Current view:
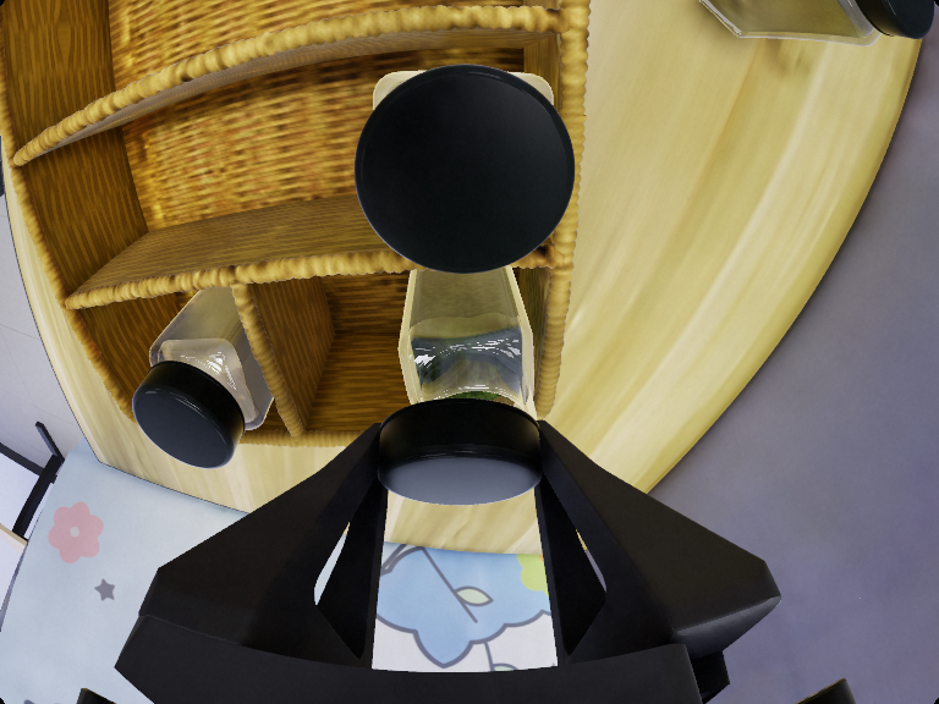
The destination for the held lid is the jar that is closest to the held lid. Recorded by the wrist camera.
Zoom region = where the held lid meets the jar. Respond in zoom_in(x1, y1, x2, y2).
zoom_in(270, 240, 560, 530)
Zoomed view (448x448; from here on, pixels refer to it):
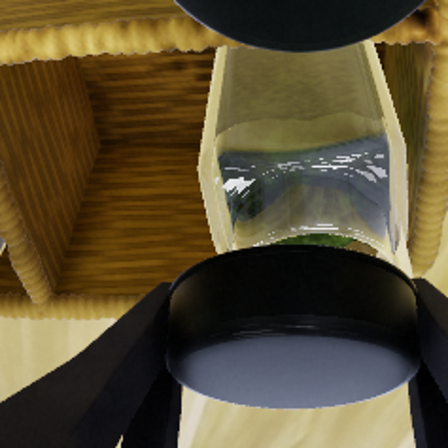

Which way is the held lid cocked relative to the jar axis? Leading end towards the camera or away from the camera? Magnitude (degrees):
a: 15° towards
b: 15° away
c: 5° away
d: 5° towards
a

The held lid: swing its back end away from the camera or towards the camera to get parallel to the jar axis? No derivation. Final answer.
Towards

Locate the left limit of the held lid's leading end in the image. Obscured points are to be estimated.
(170, 306)

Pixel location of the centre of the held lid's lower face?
(293, 305)

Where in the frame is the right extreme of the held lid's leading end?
(416, 301)

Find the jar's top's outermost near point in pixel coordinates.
(312, 225)

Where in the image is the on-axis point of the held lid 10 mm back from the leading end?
(293, 358)

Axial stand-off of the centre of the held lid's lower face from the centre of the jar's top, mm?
6 mm

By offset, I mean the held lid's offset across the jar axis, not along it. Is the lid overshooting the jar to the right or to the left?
left

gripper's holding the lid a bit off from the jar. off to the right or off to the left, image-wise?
to the left

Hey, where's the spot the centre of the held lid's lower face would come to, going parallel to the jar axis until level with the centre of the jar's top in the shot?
(292, 280)

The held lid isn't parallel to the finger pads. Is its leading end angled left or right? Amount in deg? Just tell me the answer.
0°

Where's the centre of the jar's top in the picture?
(314, 298)

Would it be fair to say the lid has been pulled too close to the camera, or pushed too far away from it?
pulled

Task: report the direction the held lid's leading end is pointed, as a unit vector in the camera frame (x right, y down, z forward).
[-0.02, -0.79, 0.61]

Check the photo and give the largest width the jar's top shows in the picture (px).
198 px

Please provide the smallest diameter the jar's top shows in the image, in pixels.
128 px
